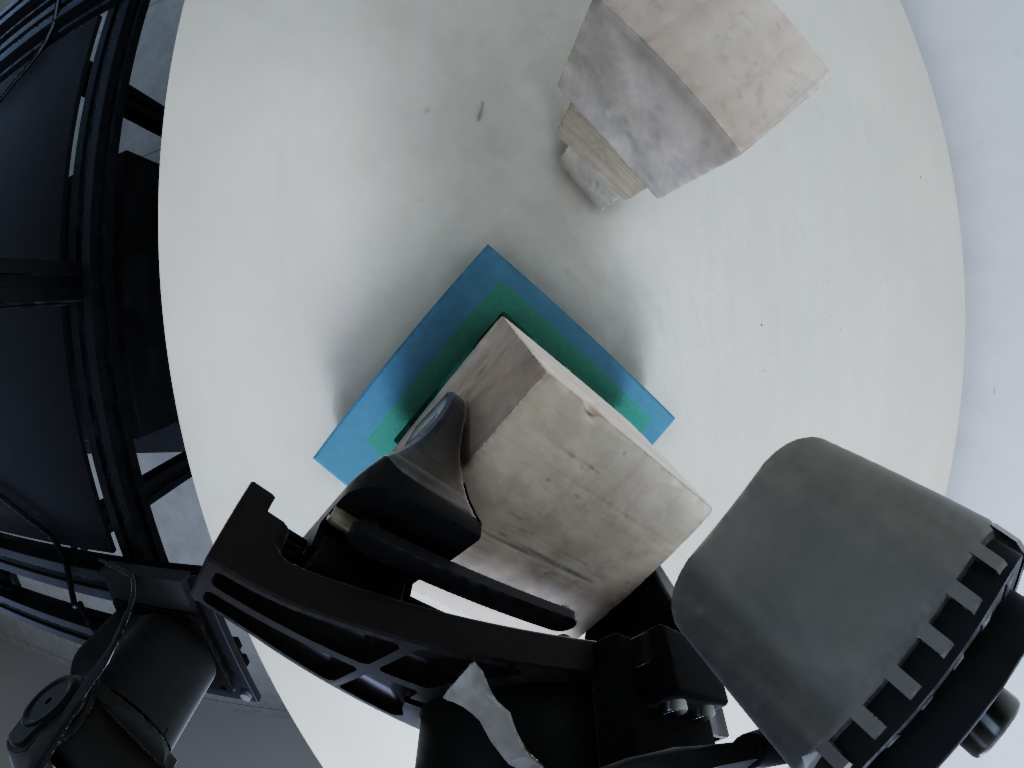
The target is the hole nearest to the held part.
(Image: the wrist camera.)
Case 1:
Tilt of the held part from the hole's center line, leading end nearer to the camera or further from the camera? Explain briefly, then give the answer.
Leading end at (513, 436)
50 mm back along its center line: (536, 495)
If it were straight, that would be at (527, 475)
The difference has a component of 22.5 px further from the camera
At about 2.59 px/mm, that's 22.5 / 2.59 = 8.7 mm
Its rear end leans asin(8.7 / 50) = 10° that way, so its leading end points nearer to the camera
Answer: Nearer
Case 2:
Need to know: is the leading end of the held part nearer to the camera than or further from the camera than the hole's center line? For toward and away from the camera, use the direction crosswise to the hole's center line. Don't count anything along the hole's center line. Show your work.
Leading end at (513, 436), hole at (512, 432)
Gap along the axis ≈ 10.0 mm
Pushed straight in, it lands at (511, 430)
Its miss has a component of 2.1 px nearer to the camera
Scale that way ≈ 2.02 px/mm
Offset = 2.1 / 2.02 = 1.0 mm
Answer: Nearer
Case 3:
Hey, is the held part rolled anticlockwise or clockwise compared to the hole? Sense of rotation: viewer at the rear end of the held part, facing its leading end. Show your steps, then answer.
Across its leading end, its midline runs from (460, 495) to (569, 370)
Matched to the hole, that would run from (458, 494) to (571, 372)
So it's rolled about 2° anticlockwise
Answer: Anticlockwise
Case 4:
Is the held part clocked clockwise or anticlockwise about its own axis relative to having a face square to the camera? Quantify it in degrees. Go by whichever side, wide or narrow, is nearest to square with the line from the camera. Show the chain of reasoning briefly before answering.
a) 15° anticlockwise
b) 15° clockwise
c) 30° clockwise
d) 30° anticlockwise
Across its leading end, its midline runs from (460, 495) to (569, 370)
Square to the camera, that would run from (433, 466) to (592, 404)
So it's rolled about 30° anticlockwise
Answer: d
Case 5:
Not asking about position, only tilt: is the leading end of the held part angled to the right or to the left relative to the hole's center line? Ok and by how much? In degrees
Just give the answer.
1° left
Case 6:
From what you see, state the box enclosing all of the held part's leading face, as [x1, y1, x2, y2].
[390, 314, 627, 532]
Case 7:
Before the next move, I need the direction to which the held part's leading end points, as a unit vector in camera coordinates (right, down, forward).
[-0.16, -0.32, 0.93]
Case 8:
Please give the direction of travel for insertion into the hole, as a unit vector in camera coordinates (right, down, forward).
[-0.10, -0.16, 0.98]
